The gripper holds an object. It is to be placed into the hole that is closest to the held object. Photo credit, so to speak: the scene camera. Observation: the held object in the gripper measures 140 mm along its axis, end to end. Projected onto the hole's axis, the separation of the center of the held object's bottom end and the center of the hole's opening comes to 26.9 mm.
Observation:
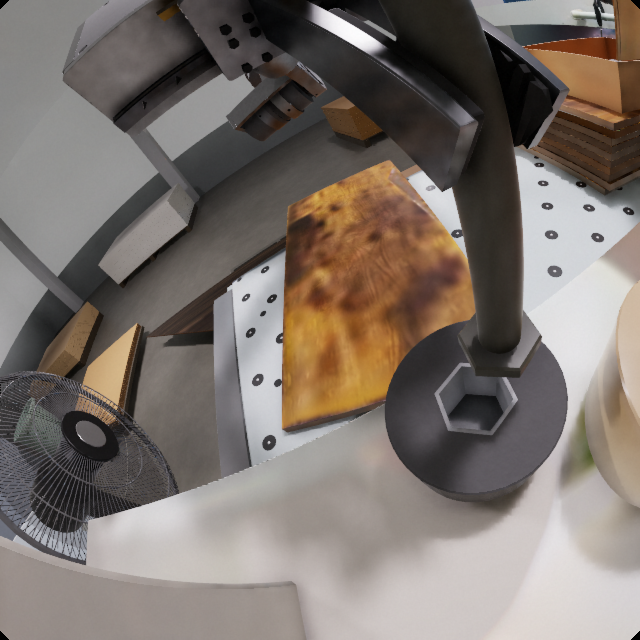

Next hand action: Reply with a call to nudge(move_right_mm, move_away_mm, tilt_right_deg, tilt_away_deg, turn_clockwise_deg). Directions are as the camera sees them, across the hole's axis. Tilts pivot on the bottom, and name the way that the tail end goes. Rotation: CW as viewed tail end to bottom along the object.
nudge(-11.0, -10.3, 1, -1, 0)
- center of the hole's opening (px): x=475, y=396
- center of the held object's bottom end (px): x=499, y=344
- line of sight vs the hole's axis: 23 degrees
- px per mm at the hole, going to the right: 2.1
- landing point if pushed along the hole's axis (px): x=498, y=375
